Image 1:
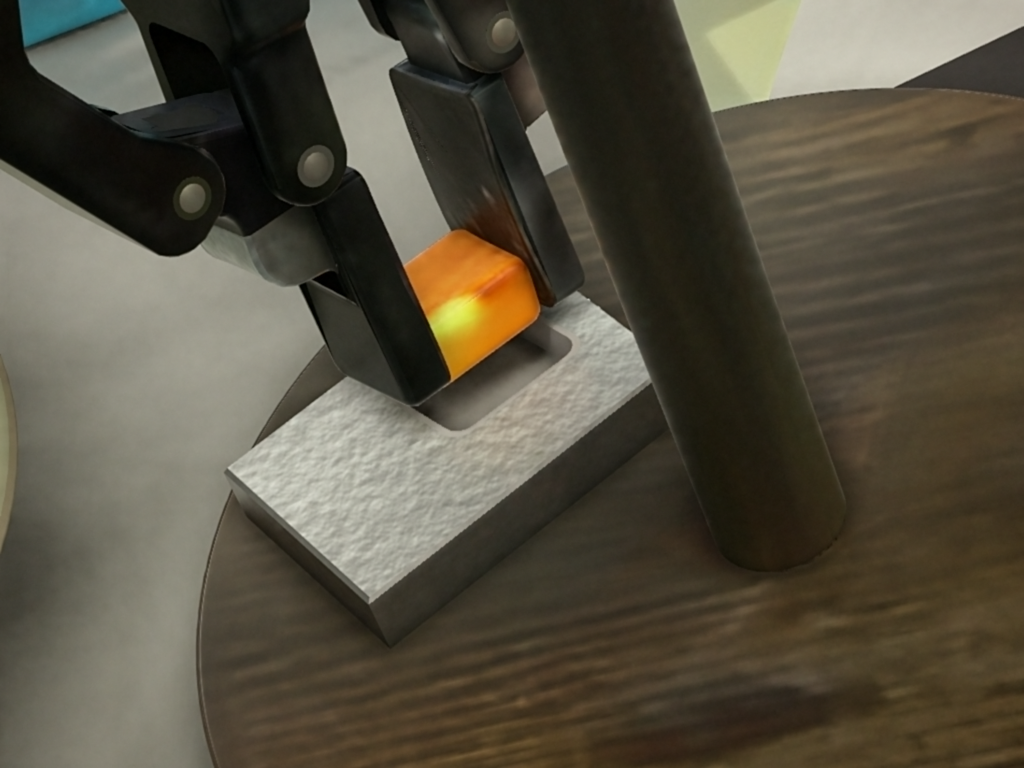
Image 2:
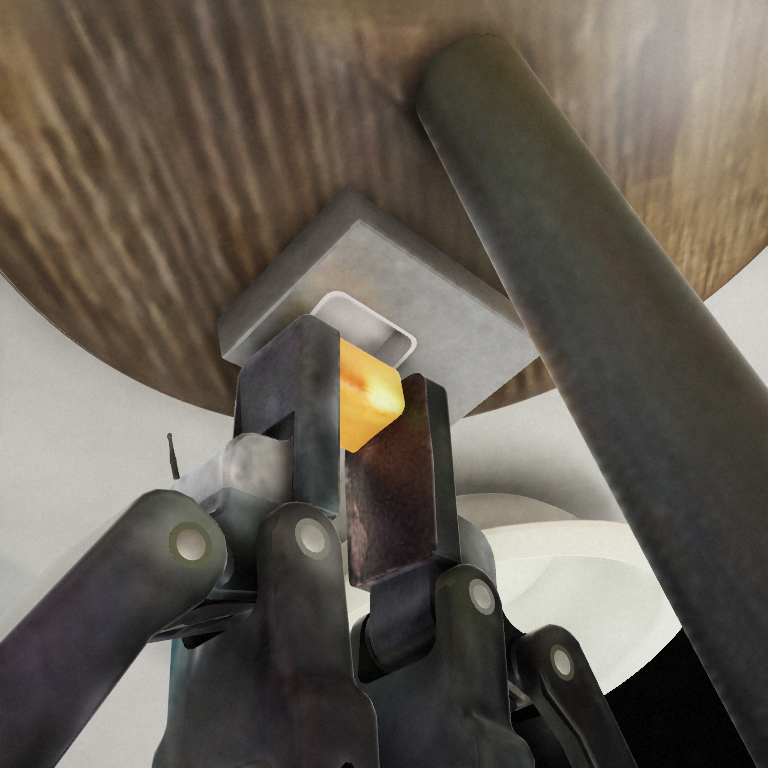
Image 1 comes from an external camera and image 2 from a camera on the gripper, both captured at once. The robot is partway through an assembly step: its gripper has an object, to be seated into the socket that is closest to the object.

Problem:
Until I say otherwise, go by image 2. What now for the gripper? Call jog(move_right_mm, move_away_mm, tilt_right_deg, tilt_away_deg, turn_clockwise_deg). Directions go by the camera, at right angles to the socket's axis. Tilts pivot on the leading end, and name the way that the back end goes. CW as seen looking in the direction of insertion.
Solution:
jog(3.3, -2.2, 3, -2, 0)
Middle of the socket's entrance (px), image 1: (480, 366)
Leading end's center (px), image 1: (460, 340)
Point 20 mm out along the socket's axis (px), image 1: (441, 273)
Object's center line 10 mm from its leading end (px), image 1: (438, 291)
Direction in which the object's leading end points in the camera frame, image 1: [0.30, 0.69, 0.66]
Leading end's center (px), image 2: (339, 370)
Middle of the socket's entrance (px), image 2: (350, 347)
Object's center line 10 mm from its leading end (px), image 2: (347, 410)
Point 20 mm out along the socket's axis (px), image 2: (374, 425)
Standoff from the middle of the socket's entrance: 3 mm
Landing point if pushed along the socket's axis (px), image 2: (336, 359)
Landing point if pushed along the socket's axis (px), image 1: (465, 353)

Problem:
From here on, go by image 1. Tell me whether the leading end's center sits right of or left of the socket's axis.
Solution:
Left

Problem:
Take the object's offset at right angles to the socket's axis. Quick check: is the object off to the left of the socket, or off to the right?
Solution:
It's off to the left.
